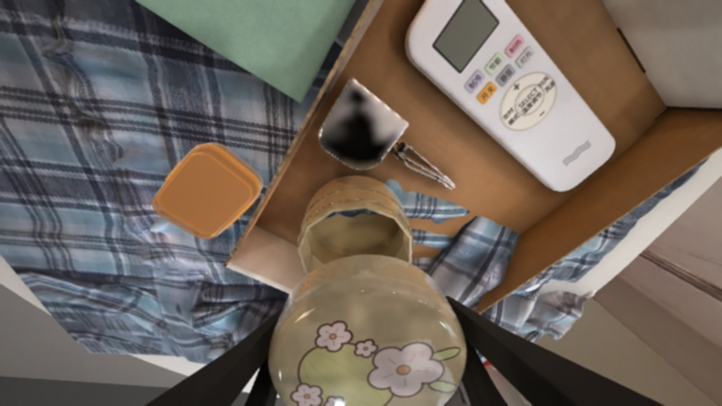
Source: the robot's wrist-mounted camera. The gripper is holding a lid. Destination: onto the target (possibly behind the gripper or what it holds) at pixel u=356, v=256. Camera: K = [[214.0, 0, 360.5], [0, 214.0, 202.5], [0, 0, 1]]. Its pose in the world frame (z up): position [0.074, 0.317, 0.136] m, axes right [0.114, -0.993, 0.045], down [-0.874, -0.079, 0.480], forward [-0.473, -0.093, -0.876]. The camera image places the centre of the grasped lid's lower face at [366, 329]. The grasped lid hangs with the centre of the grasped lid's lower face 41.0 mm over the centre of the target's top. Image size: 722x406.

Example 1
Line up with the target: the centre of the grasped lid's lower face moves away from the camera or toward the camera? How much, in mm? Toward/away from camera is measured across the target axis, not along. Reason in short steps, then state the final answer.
Leading end at [366, 329], target at [356, 256]
Gap along the axis ≈ 41.0 mm
Pushed straight on, it lands at [361, 262]
Its miss has a component of 6.8 px away from the camera
Scale that way ≈ 1.24 px/mm
Offset = 6.8 / 1.24 = 5.5 mm
Answer: Toward, 5.5 mm
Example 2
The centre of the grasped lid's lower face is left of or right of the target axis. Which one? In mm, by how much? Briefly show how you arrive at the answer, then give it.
Leading end at [366, 329], target at [356, 256]
Gap along the axis ≈ 41.0 mm
Pushed straight on, it lands at [361, 262]
Its miss has a component of 5.1 px right
Scale that way ≈ 1.65 px/mm
Offset = 5.1 / 1.65 = 3.1 mm
Answer: Right, 3.1 mm
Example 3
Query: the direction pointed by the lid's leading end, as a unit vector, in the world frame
[-0.21, -0.04, -0.98]
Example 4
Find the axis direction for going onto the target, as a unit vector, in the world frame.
[0.00, 0.00, -1.00]
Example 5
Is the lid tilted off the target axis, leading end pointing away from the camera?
Yes
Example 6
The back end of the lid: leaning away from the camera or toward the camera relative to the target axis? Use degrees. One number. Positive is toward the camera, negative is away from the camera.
12
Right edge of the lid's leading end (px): [449, 324]
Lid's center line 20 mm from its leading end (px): [369, 377]
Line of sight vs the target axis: 43°
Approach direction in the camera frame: [-0.04, -0.48, 0.88]
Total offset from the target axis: 6.3 mm
